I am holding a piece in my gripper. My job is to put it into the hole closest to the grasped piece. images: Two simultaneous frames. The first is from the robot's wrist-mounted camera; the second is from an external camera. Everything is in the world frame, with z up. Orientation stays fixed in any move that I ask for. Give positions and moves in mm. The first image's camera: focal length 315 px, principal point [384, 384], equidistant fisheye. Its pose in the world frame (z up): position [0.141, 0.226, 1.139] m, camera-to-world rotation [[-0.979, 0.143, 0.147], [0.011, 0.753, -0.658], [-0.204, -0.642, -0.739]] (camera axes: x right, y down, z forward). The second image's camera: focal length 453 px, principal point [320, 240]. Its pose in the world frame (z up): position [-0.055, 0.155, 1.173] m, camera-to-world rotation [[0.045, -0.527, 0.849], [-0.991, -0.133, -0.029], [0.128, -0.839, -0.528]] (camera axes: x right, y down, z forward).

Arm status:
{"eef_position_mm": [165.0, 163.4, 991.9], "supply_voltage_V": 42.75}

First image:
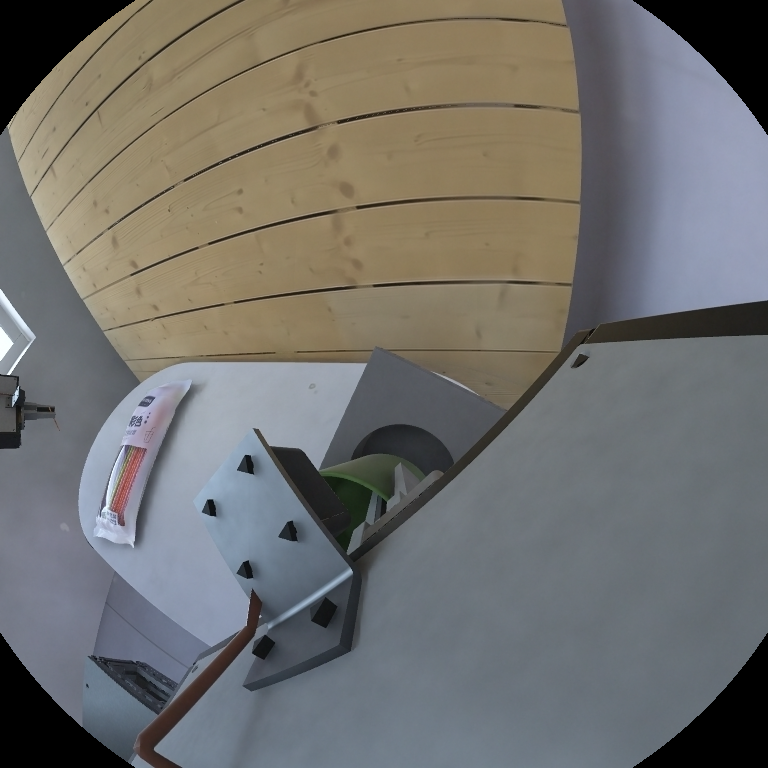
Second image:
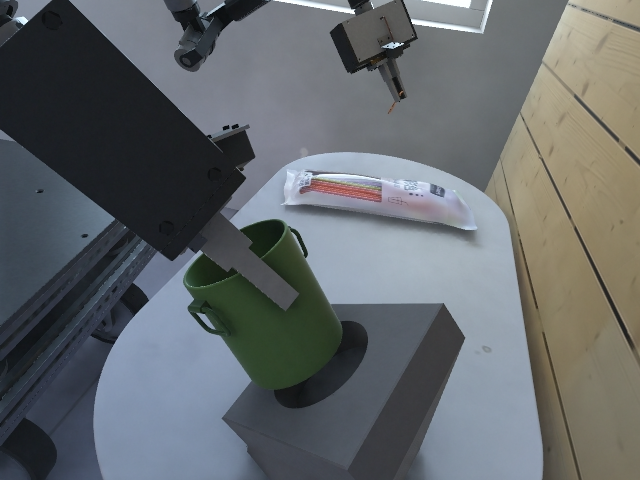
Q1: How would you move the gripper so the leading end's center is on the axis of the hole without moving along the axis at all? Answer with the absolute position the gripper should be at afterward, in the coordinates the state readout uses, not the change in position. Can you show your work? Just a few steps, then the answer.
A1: Now at [165.0, 163.4, 991.9]
Move by [-14.2, -12.4, 12.6]
x: 165.0 - 14.2 = 150.8
y: 163.4 - 12.4 = 151.0
z: 991.9 + 12.6 = 1004.5
=> [150.8, 151.0, 1004.5]
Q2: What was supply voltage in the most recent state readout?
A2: 42.75 V
